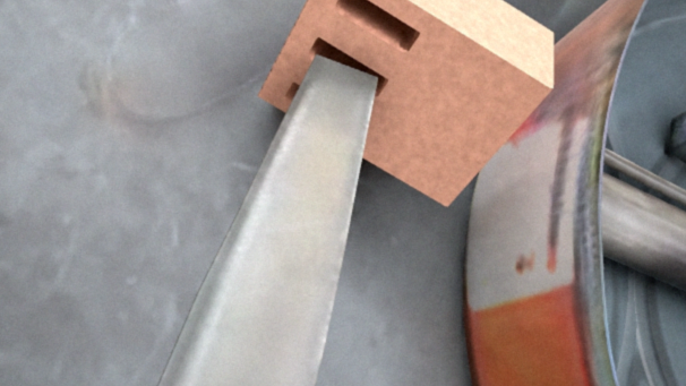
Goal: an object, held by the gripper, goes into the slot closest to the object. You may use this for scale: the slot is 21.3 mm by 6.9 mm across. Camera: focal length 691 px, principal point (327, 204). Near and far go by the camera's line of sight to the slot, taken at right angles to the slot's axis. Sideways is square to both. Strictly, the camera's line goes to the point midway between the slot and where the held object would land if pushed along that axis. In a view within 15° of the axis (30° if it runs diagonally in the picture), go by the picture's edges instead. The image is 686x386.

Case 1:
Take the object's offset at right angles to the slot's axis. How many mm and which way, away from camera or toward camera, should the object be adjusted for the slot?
2.8 mm away from the camera.
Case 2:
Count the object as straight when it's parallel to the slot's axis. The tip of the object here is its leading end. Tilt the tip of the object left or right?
Right
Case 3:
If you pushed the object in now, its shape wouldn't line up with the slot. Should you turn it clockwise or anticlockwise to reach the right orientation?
Turn it clockwise.
